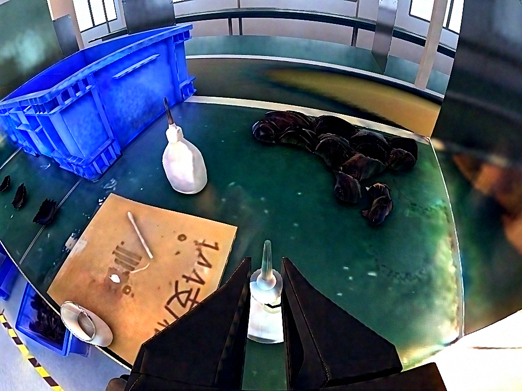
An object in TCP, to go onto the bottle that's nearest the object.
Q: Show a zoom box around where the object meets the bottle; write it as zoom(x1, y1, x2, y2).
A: zoom(210, 220, 310, 320)
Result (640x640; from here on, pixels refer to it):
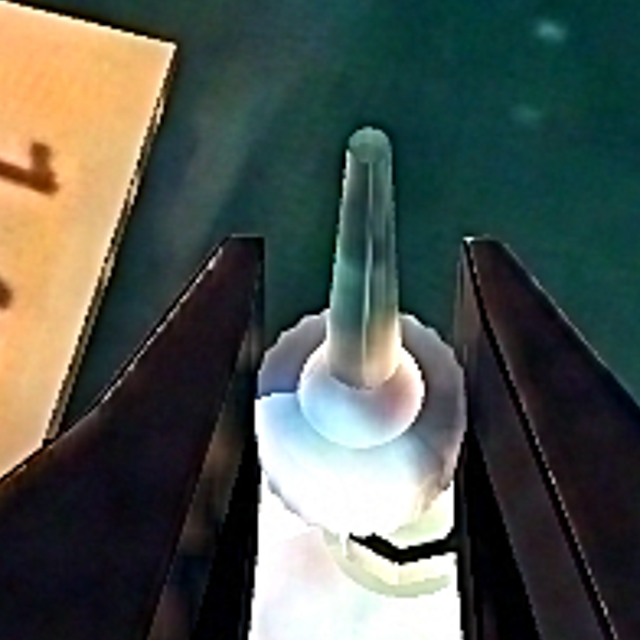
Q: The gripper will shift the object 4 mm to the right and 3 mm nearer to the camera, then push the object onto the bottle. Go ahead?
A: Yes. It's already straight, so go ahead.
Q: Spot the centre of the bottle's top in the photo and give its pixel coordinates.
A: (409, 493)
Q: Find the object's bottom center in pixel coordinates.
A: (358, 442)
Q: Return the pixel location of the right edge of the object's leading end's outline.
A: (462, 448)
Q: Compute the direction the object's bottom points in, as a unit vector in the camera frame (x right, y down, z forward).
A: [0.01, 0.68, 0.73]
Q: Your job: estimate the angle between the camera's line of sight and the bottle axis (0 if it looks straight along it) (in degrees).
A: 16.2°
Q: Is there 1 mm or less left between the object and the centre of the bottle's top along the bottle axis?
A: no
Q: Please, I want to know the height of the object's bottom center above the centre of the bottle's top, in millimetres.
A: 3 mm
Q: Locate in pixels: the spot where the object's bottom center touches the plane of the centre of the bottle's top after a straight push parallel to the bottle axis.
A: (358, 454)
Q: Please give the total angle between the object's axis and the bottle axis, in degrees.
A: 1.7°
